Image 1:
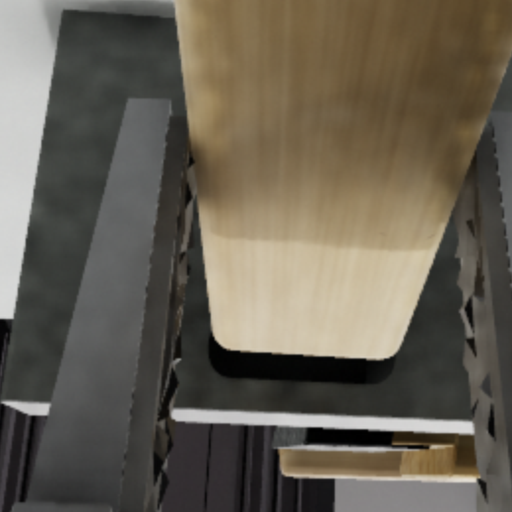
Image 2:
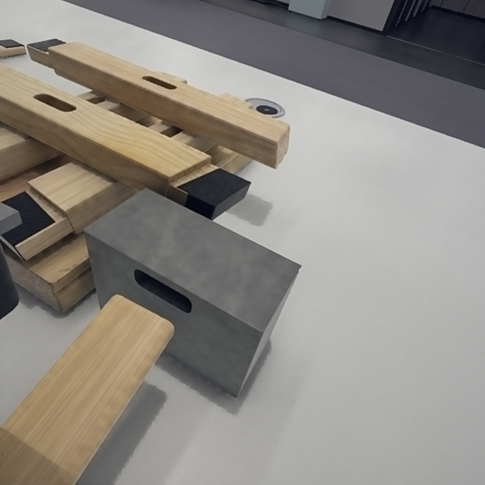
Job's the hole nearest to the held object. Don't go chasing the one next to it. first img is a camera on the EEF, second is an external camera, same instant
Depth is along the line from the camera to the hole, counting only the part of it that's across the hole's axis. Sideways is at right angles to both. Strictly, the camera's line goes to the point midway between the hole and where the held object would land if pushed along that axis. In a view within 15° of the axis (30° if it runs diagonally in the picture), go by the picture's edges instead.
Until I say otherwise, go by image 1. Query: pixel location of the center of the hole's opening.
(302,342)
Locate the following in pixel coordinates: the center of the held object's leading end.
(307,322)
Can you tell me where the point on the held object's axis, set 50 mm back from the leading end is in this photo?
(322,208)
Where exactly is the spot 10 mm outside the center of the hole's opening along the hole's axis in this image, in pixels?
(308,335)
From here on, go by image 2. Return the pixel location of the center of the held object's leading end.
(145,312)
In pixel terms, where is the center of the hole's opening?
(162,291)
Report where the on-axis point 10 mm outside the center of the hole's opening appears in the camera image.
(146,307)
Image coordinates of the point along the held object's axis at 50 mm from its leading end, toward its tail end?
(47,441)
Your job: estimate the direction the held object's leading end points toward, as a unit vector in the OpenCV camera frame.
[0.43, -0.67, 0.60]
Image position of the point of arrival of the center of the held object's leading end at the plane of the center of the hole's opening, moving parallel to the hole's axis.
(162,293)
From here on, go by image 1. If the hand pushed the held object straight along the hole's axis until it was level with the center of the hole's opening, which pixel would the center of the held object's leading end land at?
(301,330)
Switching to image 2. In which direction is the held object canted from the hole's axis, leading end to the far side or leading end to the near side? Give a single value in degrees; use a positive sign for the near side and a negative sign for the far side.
6
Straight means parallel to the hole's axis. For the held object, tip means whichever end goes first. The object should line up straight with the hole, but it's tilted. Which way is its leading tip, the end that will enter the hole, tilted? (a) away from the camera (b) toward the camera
b
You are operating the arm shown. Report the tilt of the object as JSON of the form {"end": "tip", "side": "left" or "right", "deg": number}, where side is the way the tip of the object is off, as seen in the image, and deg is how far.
{"end": "tip", "side": "left", "deg": 7}
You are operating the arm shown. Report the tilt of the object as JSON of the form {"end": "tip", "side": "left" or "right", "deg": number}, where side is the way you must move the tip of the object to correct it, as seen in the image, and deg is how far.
{"end": "tip", "side": "right", "deg": 7}
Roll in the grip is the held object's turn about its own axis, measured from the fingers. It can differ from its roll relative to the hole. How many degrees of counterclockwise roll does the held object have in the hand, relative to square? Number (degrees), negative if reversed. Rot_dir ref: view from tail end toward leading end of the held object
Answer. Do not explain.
-2
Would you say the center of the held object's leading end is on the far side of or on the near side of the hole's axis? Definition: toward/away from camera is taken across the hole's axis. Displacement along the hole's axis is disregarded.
Far side
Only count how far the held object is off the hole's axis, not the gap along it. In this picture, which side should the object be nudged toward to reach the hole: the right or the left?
It should be nudged toward the left.
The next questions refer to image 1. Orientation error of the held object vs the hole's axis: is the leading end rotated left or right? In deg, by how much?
Right, 3 degrees
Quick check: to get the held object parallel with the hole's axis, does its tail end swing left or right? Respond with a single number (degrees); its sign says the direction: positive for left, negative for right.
-3
